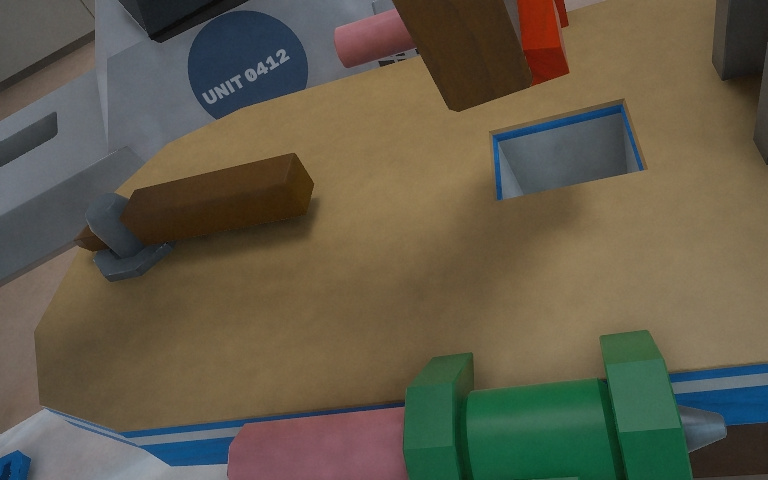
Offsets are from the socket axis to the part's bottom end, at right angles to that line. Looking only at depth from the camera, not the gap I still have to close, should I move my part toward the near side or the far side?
Toward the far side.
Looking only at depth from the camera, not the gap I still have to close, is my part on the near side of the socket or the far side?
It's on the near side.
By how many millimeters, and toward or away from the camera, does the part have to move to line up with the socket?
5.0 mm away from the camera.
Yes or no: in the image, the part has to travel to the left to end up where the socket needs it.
No
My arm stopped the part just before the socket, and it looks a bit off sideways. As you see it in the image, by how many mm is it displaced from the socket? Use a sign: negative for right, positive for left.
+6.6 mm
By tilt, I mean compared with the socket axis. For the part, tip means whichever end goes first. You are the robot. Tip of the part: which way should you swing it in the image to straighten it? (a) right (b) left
b
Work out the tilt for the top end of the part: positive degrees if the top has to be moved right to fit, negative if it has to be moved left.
+7°
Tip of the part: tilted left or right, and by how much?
Right by 7°
